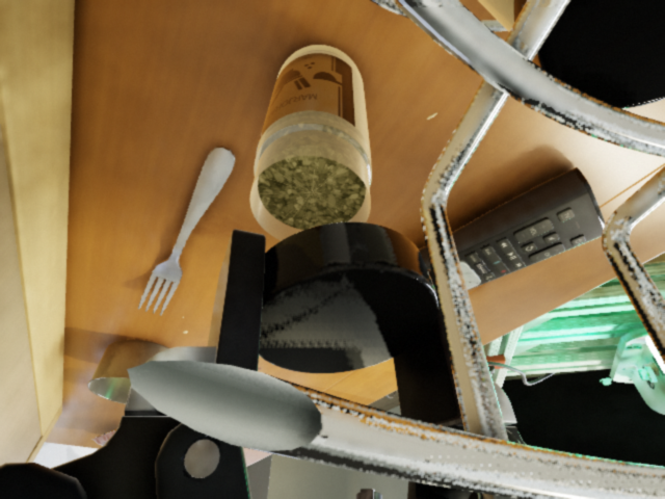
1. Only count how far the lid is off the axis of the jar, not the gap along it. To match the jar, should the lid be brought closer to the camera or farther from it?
Farther

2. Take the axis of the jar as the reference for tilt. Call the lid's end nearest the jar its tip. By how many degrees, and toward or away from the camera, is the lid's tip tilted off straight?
2 degrees, away from the camera.

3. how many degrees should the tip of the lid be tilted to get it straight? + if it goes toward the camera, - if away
+2°

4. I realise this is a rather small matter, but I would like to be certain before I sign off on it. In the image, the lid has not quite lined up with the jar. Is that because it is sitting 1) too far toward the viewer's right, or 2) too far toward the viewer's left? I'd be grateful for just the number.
1

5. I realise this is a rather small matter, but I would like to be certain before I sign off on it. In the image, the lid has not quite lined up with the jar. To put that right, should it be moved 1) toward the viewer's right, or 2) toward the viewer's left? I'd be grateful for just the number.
2

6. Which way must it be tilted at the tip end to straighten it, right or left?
right
